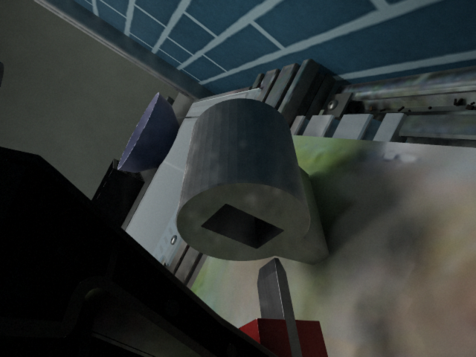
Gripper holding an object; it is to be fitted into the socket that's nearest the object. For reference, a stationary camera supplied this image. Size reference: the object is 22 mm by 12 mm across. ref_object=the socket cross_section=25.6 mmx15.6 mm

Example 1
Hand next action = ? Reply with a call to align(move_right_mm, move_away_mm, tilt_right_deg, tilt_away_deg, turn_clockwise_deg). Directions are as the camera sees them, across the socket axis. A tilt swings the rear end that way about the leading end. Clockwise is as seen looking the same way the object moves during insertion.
align(-8.2, -5.5, -4, -6, 9)
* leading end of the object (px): (268, 263)
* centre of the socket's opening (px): (242, 228)
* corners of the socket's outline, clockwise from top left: (200, 226), (225, 203), (284, 230), (256, 249)
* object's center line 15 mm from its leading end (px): (276, 310)
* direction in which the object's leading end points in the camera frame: [-0.08, -0.77, 0.64]

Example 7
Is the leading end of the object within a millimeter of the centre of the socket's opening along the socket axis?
no
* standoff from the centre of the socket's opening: 11.0 mm
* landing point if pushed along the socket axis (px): (266, 235)
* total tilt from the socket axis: 7 deg
